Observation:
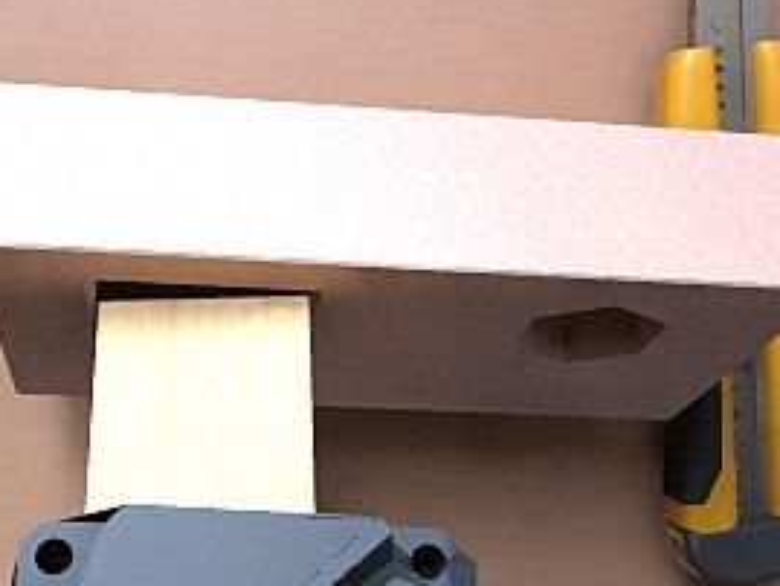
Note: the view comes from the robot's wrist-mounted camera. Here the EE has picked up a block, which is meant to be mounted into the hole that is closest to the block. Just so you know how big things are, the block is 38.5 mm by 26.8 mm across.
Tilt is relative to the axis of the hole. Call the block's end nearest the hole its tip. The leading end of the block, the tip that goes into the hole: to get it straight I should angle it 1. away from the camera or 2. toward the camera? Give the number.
2

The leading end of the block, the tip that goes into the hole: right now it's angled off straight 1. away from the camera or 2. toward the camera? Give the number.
1

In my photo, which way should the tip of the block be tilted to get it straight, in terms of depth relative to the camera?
Toward the camera

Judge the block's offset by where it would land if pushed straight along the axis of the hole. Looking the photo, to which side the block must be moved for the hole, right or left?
Left

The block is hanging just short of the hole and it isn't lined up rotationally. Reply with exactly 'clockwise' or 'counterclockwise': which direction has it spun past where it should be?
counterclockwise
